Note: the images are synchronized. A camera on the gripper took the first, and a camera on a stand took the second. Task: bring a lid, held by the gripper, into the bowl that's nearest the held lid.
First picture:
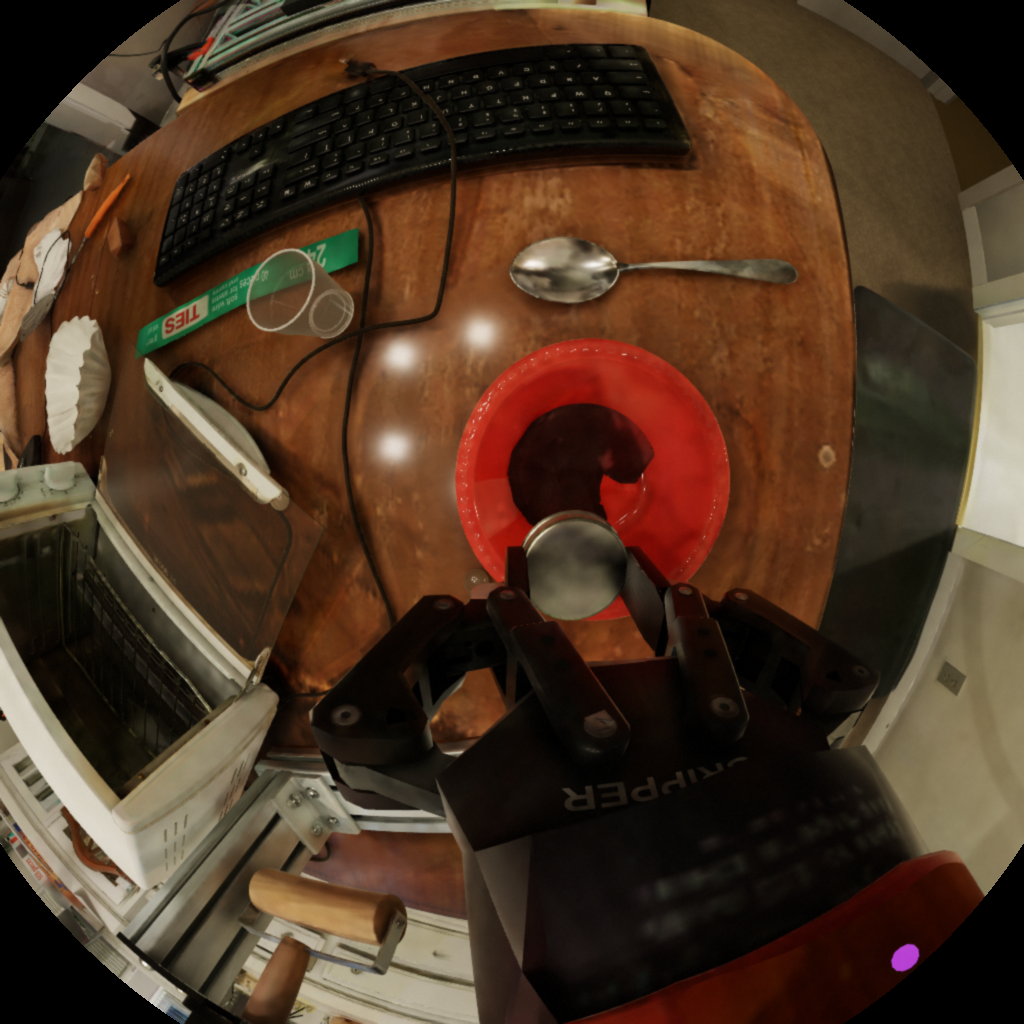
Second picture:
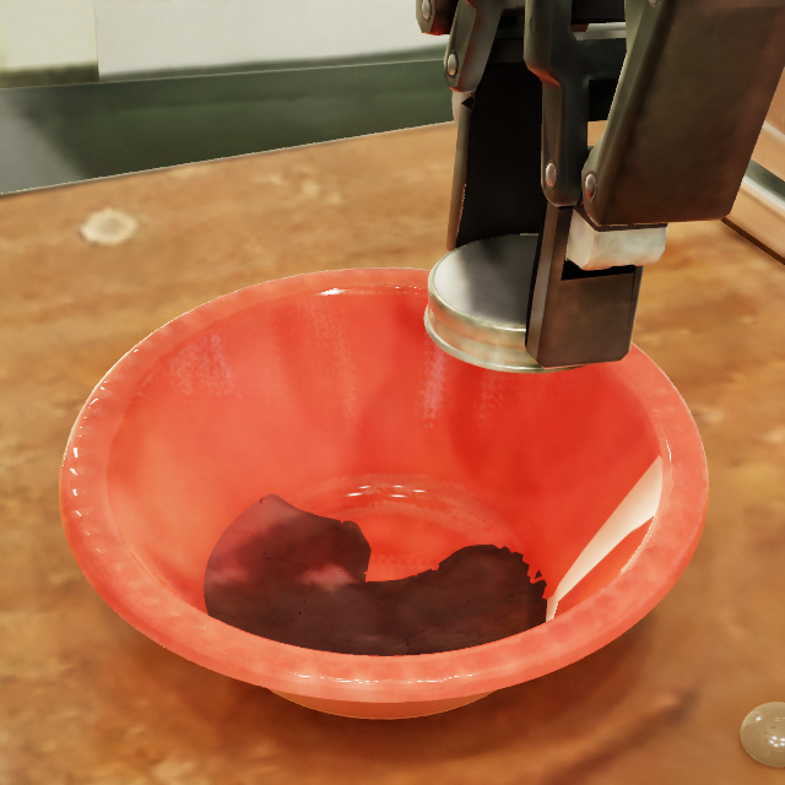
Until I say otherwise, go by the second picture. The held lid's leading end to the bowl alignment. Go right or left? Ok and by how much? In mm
left, 31.2 mm
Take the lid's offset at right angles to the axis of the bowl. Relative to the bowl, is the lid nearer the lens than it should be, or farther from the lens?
Nearer
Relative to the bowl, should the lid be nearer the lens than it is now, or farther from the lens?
Farther
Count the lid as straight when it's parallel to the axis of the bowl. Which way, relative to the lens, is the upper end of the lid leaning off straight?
Away from the lens
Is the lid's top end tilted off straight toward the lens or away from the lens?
Away from the lens, 9 degrees.
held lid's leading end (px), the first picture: (571, 563)
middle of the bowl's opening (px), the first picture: (598, 484)
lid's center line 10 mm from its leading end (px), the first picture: (575, 571)
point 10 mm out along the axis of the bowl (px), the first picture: (600, 487)
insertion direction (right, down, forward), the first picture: [0.12, -0.18, 0.98]
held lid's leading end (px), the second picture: (528, 322)
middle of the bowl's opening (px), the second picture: (382, 453)
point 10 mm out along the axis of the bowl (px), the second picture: (382, 419)
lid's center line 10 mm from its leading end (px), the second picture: (529, 281)
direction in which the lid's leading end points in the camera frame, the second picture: [0.01, 0.85, 0.52]
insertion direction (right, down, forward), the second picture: [-0.01, 0.76, 0.65]
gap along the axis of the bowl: 40.6 mm
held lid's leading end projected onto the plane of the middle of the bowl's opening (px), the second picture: (519, 462)
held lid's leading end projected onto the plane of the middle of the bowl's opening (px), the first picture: (570, 539)
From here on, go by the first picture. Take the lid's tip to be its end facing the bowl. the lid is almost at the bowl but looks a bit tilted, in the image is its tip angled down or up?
its tip is angled up.
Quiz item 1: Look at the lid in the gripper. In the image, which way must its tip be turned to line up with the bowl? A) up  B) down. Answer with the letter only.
B
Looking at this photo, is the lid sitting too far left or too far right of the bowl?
It's sitting too far left.
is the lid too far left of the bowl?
yes
